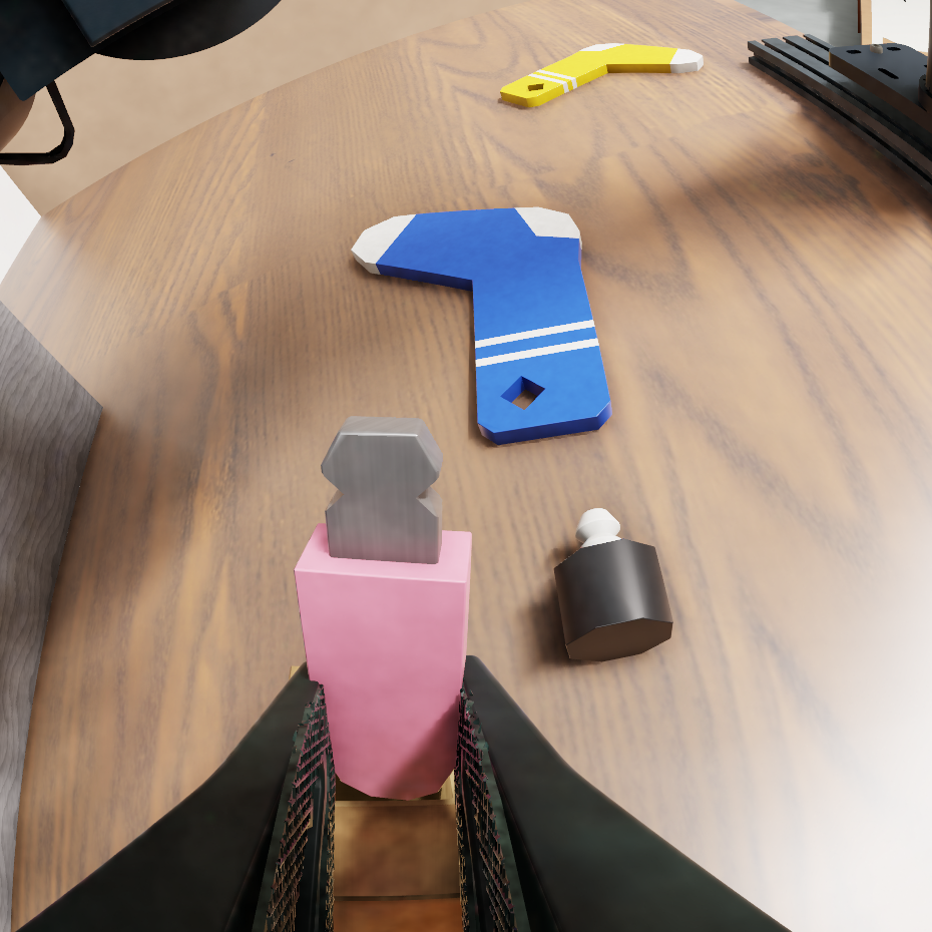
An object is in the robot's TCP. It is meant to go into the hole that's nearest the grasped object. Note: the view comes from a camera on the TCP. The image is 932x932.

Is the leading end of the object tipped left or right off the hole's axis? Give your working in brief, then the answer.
Leading end at [395, 772]
50 mm back along its center line: [383, 497]
If it were straight, that would be at [407, 481]
The difference has a component of 22.1 px left
At about 8.53 px/mm, that's 22.1 / 8.53 = 2.6 mm
Its rear end leans asin(2.6 / 50) = 3° that way, so its leading end points right
=> right
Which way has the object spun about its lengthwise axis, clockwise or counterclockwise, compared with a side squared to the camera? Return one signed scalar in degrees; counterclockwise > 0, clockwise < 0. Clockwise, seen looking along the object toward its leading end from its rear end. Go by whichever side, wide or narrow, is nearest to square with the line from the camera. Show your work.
Across its leading end, its midline runs from [362, 768] to [427, 775]
Square to the camera, that would run from [362, 773] to [427, 770]
So it's rolled about 11° clockwise
=> -11
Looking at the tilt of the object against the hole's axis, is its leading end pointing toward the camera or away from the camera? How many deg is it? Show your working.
If it were straight, the object would be seen about 43° from end-on
It's seen about 37° from end-on
Its rear end leans 43 - 37 = 6° toward the camera, so its leading end points away from the camera
=> away, 6 degrees
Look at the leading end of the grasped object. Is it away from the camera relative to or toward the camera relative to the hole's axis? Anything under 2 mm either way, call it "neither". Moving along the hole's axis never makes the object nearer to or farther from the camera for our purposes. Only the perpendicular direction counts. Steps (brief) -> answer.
Leading end at [395, 772], hole at [390, 775]
Gap along the axis ≈ 8.5 mm
Pushed straight in, it lands at [393, 805]
Its miss has a component of 29.5 px toward the camera
Scale that way ≈ 4.19 px/mm
Offset = 29.5 / 4.19 = 7.0 mm
=> toward
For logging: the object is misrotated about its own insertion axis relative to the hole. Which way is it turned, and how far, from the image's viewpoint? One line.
clockwise 12 degrees
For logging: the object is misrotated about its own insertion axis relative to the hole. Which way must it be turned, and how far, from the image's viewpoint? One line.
counterclockwise 12 degrees
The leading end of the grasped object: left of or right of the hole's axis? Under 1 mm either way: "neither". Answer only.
neither
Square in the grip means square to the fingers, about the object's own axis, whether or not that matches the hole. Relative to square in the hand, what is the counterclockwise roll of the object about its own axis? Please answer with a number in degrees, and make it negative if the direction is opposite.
-10
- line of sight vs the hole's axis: 43 degrees
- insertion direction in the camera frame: [-0.03, 0.93, 0.37]
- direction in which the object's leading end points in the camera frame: [0.03, 0.89, 0.46]
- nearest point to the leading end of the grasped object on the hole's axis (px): [391, 742]
